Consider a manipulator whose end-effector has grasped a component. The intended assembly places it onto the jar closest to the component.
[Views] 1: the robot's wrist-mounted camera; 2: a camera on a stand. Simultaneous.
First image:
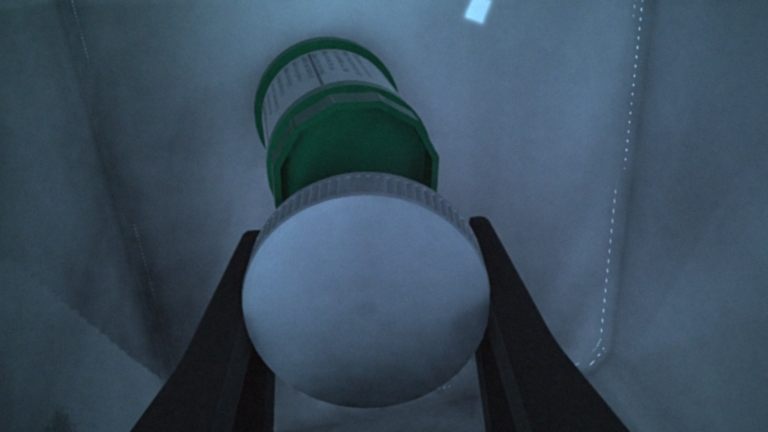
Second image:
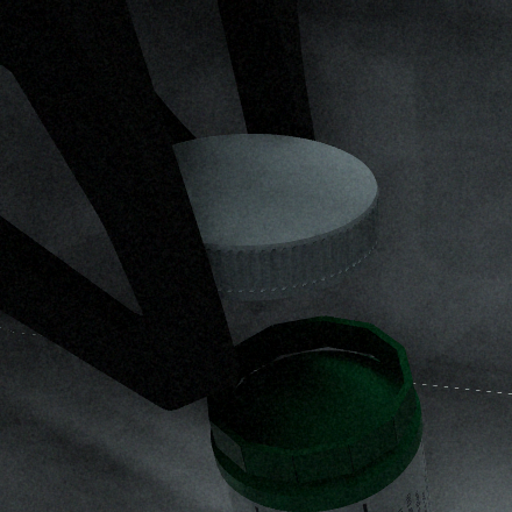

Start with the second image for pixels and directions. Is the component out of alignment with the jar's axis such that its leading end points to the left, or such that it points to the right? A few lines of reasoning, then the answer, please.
Leading end at (250, 237)
10 mm back along its center line: (248, 180)
If it were straight, that would be at (239, 185)
The difference has a component of 9.5 px to the right
At about 6.49 px/mm, that's 9.5 / 6.49 = 1.5 mm
Its rear end leans asin(1.5 / 10) = 9° that way, so its leading end points to the left
So: left

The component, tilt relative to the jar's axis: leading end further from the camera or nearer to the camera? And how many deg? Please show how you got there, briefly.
If it were straight, the component would be seen about 55° from end-on
It's seen about 63° from end-on
Its rear end leans 63 - 55 = 8° further from the camera, so its leading end points nearer to the camera
So: nearer, 8°

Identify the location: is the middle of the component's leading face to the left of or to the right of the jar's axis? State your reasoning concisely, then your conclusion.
Leading end at (250, 237), jar at (309, 382)
Gap along the axis ≈ 27.1 mm
Pushed straight on, it lands at (278, 364)
Its miss has a component of 26.6 px to the left
Scale that way ≈ 5.94 px/mm
Offset = 26.6 / 5.94 = 4.5 mm
So: left

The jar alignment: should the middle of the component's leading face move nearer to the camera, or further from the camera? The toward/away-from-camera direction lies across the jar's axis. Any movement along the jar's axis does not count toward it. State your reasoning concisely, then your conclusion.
The second image: leading end at (250, 237), jar at (309, 382)
The first image: leading end at (367, 282), jar at (358, 182)
Let g be the gap along the axis, d the offset away from the second image's camera, and s the offset to the right in the second image
s ≈ -4.5 mm
In the second image it looks 24.6 mm out along the axis: 0.76 g + 0.65 d + 0.01 s = 24.6
In the first image it looks -5.4 mm across the axis (right is positive): -0.98 d - 0.18 s = -5.4
Solving: g = 27.0 mm, d = 6.3 mm
So: nearer

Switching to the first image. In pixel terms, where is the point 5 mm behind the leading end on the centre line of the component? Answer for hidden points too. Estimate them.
(366, 296)

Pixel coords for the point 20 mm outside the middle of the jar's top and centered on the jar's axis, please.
(376, 226)

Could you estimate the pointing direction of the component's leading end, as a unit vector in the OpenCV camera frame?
[-0.02, -0.40, 0.92]

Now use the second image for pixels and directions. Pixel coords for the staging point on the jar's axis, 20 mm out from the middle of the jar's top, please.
(290, 289)

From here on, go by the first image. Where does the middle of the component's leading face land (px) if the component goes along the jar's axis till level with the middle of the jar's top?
(343, 214)
